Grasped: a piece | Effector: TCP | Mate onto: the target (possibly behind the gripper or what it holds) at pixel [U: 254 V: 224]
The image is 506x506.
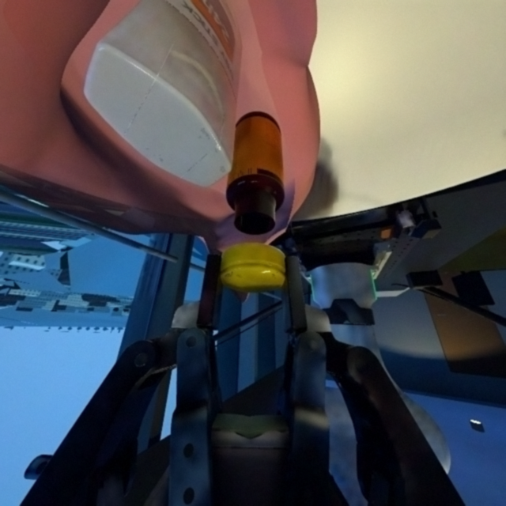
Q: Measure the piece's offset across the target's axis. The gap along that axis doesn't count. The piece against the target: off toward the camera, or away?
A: toward the camera
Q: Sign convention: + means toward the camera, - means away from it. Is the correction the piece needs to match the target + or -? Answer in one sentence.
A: The correction is -.
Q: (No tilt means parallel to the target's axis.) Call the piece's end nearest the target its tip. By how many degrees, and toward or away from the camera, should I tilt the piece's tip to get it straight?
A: 7 degrees, toward the camera.
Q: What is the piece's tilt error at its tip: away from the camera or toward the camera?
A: The tip is off by 7° away from the camera.
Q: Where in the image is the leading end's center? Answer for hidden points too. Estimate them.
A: (253,260)
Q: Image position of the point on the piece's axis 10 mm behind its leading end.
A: (252,275)
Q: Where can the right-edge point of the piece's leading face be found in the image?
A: (285,261)
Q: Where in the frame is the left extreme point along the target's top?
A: (233,224)
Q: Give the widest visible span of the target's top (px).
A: 41
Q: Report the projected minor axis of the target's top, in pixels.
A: 23
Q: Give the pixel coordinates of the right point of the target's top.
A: (275,225)
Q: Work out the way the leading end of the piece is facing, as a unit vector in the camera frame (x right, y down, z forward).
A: [0.03, -0.86, 0.51]
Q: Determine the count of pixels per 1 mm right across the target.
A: 1.3
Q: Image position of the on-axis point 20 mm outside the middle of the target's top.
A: (254,248)
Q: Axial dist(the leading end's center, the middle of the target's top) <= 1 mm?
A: no
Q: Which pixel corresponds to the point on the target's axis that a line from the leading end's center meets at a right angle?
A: (253,266)
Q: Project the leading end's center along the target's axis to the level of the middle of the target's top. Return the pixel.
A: (254,215)
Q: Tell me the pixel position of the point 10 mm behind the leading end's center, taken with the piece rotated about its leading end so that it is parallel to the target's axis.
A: (253,276)
